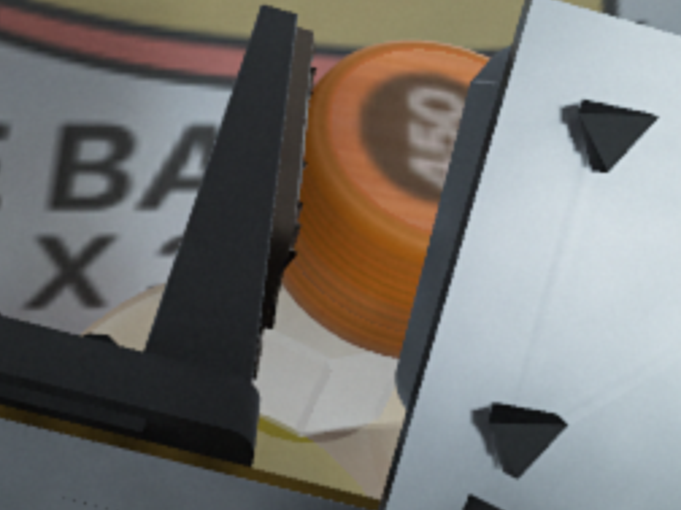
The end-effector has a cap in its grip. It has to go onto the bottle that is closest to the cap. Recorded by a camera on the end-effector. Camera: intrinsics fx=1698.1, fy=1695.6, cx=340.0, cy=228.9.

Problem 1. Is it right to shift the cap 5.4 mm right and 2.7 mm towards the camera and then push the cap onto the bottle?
No. That move goes the wrong way. Shift the cap 5.4 mm left and 2.7 mm towards the camera. Then guide it straight on.

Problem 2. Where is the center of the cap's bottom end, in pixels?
[398, 244]

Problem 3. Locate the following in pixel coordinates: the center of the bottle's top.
[333, 273]

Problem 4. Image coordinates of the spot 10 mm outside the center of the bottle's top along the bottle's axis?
[356, 221]

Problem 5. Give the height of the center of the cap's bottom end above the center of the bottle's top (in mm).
6.2 mm

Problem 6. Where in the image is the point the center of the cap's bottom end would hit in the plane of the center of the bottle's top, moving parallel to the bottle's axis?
[383, 275]

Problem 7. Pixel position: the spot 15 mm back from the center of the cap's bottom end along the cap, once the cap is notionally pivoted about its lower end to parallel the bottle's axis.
[437, 162]
